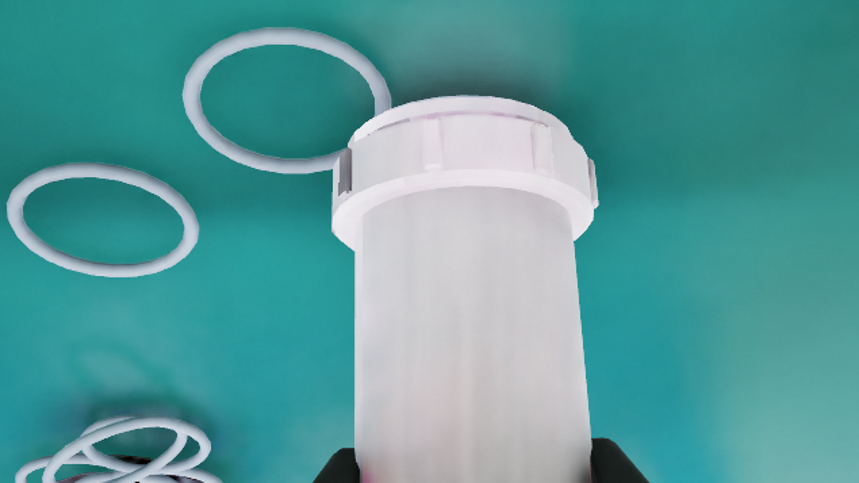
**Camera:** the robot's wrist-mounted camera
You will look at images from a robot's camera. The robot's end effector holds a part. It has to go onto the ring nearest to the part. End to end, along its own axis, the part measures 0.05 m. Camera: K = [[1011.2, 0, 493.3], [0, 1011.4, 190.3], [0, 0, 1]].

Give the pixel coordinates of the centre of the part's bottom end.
(460,146)

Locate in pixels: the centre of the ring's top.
(288,110)

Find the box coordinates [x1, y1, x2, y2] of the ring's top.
[182, 34, 390, 176]

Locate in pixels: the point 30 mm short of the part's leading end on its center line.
(471,399)

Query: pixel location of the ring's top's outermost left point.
(181,109)

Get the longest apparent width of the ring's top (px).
209 px

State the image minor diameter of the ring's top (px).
140 px

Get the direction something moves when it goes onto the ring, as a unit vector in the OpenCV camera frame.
[-0.07, -0.78, 0.62]

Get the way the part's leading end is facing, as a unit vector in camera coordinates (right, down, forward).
[-0.05, -0.92, 0.40]

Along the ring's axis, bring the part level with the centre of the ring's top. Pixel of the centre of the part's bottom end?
(458,118)

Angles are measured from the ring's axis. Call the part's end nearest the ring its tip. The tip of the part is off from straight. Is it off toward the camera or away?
toward

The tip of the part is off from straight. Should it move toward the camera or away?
away

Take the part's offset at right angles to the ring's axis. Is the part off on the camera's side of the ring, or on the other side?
the other side

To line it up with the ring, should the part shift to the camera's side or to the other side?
the camera's side

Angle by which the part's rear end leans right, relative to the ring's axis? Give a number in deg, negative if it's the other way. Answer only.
1

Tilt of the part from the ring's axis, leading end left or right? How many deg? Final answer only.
Left, 1 deg

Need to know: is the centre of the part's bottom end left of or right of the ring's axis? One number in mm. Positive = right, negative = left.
20.3

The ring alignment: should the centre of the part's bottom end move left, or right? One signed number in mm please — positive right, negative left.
-20.3
